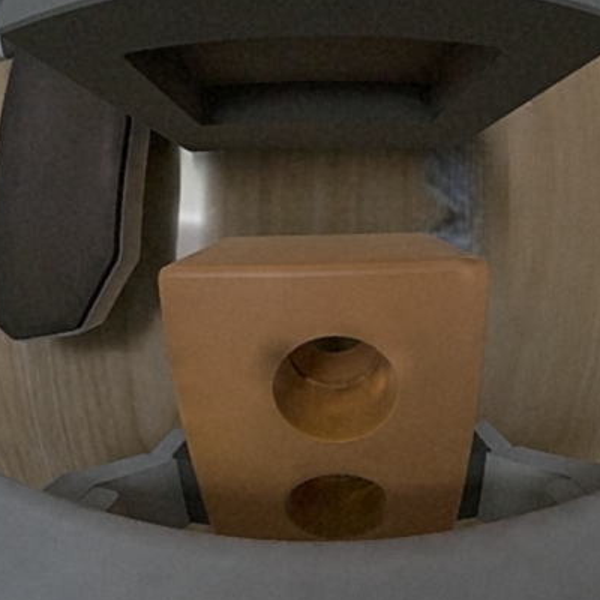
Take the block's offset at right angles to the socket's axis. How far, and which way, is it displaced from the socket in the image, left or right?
1.9 mm right
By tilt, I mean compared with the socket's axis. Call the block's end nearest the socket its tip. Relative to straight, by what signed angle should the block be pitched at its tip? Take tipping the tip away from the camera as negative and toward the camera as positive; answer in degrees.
-6°
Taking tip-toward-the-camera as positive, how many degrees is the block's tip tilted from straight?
6 degrees
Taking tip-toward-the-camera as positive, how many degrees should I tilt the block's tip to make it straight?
-6 degrees
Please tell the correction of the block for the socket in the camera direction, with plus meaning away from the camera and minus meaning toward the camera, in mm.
-8.6 mm
